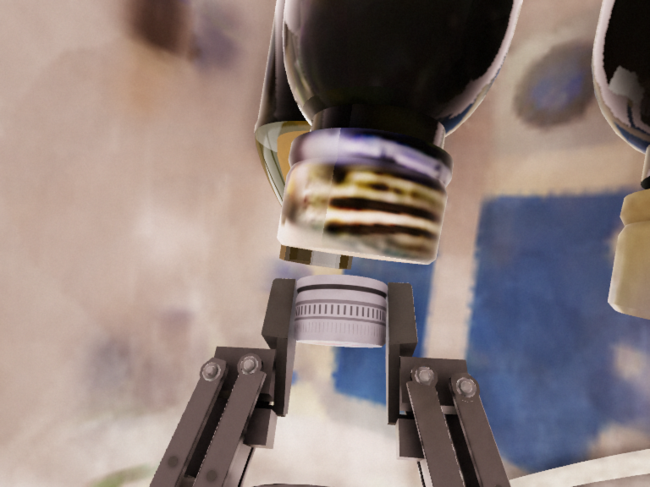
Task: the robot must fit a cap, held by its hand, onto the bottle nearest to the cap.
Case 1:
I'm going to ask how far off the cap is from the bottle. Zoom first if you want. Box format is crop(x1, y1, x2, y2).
crop(220, 180, 430, 390)
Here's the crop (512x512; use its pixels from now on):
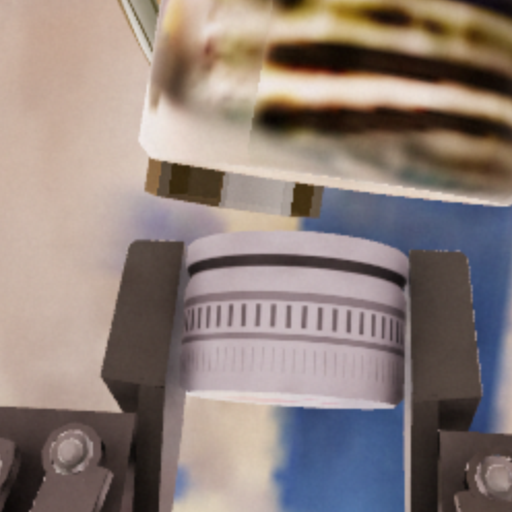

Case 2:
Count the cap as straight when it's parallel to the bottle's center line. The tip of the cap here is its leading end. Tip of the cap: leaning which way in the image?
Left

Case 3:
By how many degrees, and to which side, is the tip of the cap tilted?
5.4° to the left

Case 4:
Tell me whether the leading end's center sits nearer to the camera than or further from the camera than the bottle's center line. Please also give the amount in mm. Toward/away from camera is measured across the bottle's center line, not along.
Unclear from this view: somewhere between 12.0 mm nearer and 6.0 mm further. I'd look again from closer, or from another side.

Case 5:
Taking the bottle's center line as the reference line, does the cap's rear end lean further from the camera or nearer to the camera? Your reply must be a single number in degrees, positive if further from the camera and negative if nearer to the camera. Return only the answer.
-17.9

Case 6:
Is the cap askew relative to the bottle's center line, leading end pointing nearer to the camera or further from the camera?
further
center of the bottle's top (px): (231, 205)
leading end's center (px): (297, 256)
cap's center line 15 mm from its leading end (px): (291, 372)
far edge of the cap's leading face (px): (293, 277)
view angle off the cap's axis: 77.9°
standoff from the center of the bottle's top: 5.4 mm
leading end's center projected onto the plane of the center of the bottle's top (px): (303, 216)
